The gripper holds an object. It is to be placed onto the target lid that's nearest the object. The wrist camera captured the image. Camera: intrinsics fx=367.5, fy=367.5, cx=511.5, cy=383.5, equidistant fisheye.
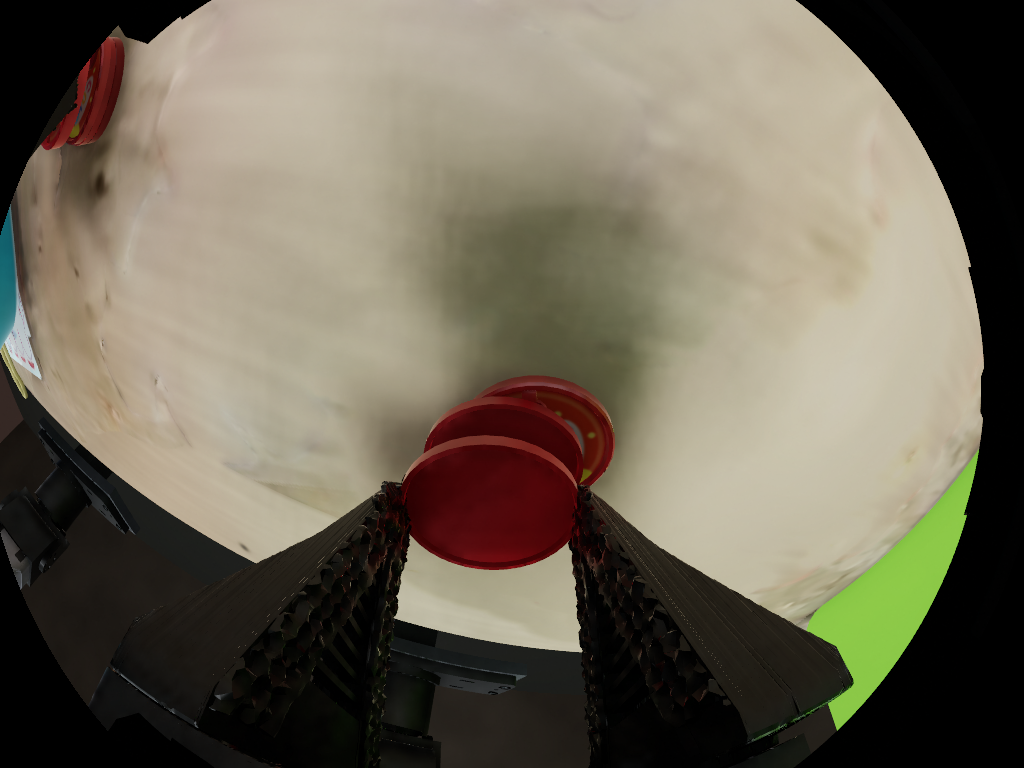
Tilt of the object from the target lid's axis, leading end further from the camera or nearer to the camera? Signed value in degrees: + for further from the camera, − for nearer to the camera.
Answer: 5

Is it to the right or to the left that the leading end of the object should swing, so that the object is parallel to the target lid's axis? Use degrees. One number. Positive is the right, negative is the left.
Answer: 3

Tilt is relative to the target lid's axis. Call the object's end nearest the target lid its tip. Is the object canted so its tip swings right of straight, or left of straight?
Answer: Left

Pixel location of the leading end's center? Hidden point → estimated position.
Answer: (489, 507)

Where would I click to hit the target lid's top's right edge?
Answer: (581, 479)

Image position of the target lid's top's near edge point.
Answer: (511, 404)

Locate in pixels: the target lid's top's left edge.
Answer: (422, 458)

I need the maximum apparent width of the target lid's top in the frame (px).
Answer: 161 px

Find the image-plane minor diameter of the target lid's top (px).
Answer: 114 px

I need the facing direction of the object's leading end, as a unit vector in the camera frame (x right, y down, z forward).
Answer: [-0.01, -0.45, 0.90]

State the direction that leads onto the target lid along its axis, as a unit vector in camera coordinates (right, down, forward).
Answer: [0.07, -0.52, 0.85]

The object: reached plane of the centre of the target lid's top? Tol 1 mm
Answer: no

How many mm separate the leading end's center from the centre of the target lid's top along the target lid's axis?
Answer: 15.3 mm

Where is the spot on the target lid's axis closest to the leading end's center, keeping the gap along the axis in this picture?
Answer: (497, 508)

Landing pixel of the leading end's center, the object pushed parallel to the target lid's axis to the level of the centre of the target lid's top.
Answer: (495, 469)

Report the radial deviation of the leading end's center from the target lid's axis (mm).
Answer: 2.2 mm
